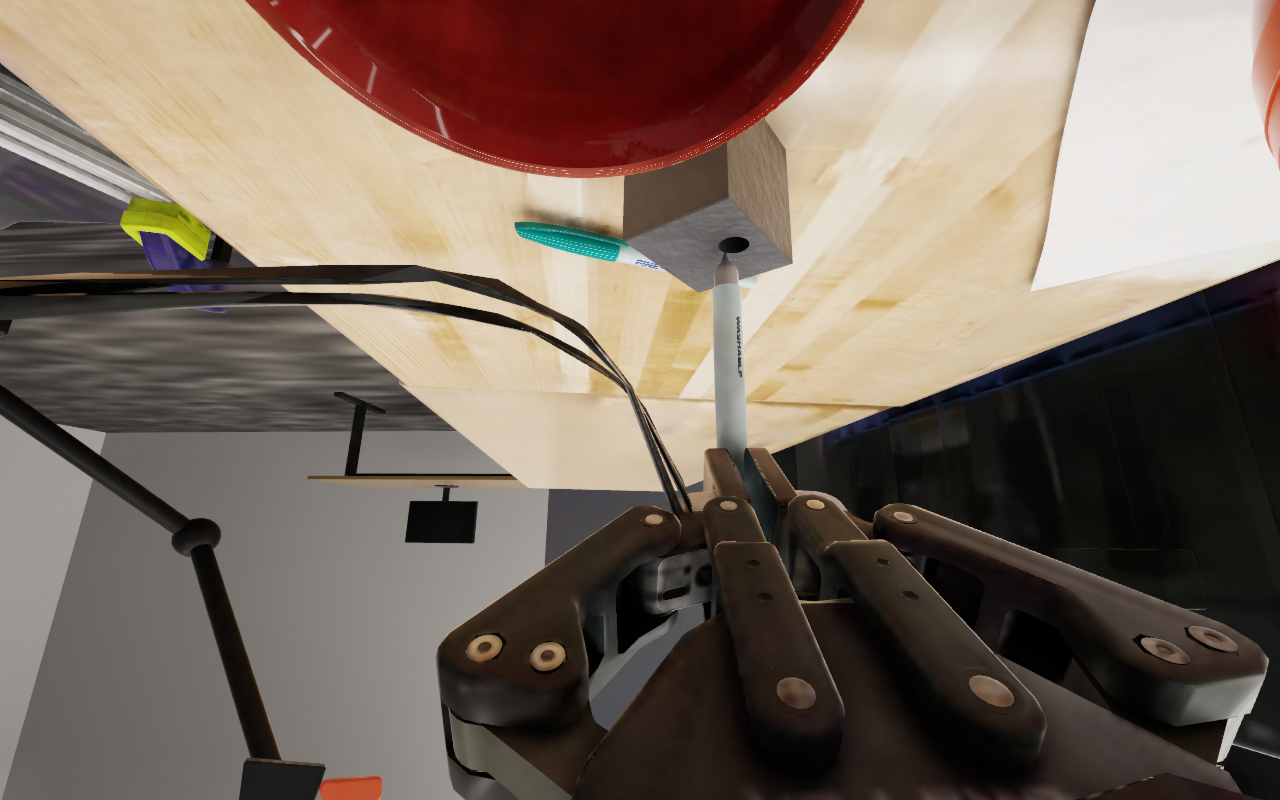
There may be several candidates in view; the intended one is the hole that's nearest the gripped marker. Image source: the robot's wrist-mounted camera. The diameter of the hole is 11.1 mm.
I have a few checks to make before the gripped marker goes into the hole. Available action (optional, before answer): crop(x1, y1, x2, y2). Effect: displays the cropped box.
crop(620, 200, 780, 360)
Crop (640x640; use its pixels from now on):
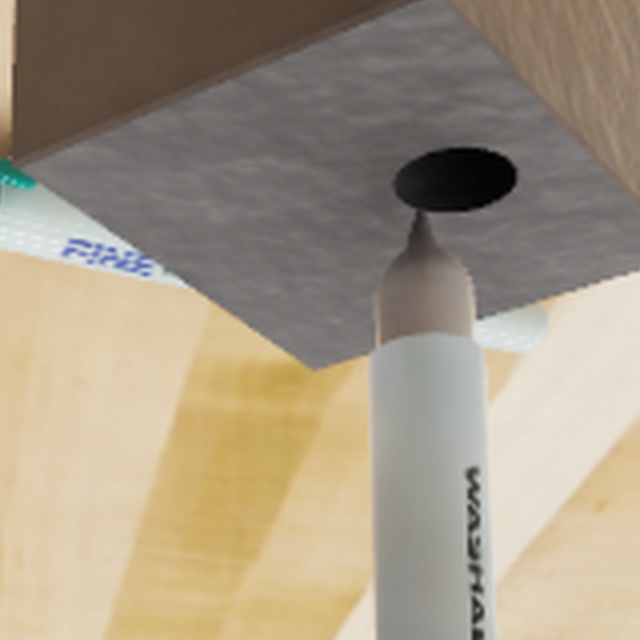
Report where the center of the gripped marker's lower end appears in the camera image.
(420, 211)
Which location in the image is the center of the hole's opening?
(455, 181)
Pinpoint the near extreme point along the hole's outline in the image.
(454, 147)
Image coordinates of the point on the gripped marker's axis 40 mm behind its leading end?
(435, 627)
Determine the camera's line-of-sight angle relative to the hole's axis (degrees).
59°
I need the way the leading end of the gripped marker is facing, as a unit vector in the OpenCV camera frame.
[0.01, -0.97, 0.23]
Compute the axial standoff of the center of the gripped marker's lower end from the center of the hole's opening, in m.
0.0016 m
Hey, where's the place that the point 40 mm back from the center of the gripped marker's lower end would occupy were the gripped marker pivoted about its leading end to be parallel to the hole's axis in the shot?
(431, 625)
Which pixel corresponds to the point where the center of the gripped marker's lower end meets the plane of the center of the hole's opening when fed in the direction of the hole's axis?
(420, 195)
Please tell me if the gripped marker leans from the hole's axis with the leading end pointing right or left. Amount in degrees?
0°
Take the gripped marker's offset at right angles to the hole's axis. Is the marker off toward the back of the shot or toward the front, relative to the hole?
Toward the back
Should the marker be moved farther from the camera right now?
No
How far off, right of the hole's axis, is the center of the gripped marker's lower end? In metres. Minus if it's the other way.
-0.0032
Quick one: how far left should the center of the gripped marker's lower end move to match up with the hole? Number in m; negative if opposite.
-0.0032
